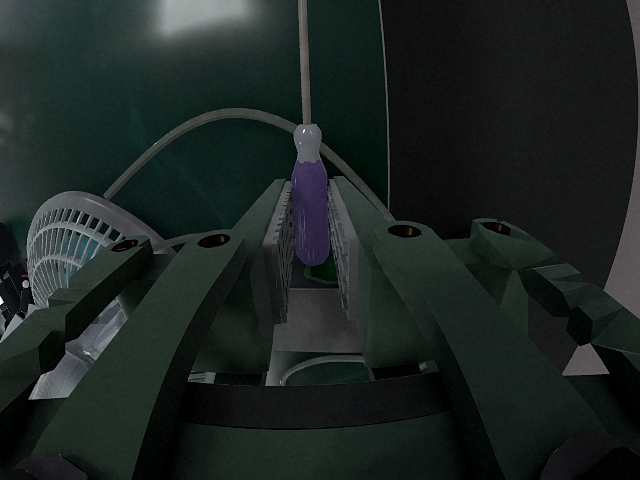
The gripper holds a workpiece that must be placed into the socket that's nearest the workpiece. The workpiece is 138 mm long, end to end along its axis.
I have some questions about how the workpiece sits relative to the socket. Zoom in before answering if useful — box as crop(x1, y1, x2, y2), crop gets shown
crop(200, 120, 390, 310)
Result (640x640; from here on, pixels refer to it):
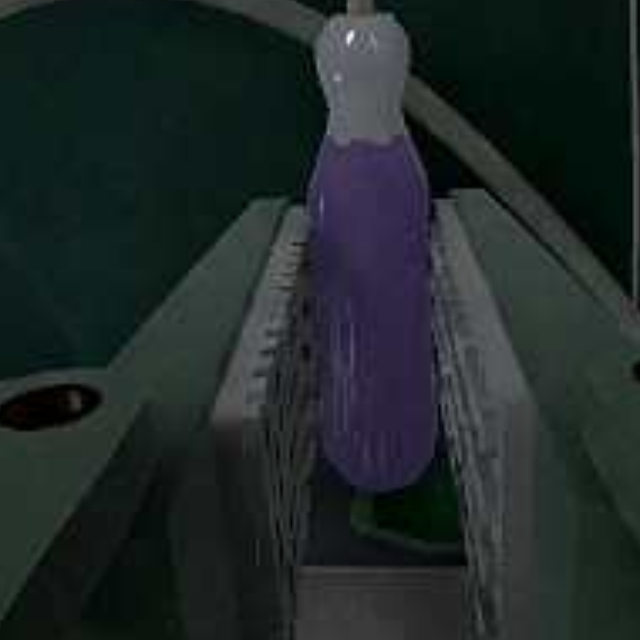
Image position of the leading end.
(382, 471)
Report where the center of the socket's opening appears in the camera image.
(445, 502)
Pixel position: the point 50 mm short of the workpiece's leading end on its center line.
(365, 114)
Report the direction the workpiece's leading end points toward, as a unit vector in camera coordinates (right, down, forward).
[0.03, 0.88, 0.48]
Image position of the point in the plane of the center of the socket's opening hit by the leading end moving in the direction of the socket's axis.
(382, 476)
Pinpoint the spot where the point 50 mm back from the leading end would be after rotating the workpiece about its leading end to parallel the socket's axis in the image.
(360, 108)
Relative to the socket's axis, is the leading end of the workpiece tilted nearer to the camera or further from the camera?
further
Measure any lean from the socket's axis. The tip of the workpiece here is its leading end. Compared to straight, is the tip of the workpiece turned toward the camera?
No
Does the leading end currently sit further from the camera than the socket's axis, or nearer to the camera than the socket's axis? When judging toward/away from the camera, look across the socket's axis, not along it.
further
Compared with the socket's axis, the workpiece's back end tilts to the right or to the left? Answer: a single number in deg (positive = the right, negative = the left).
+1
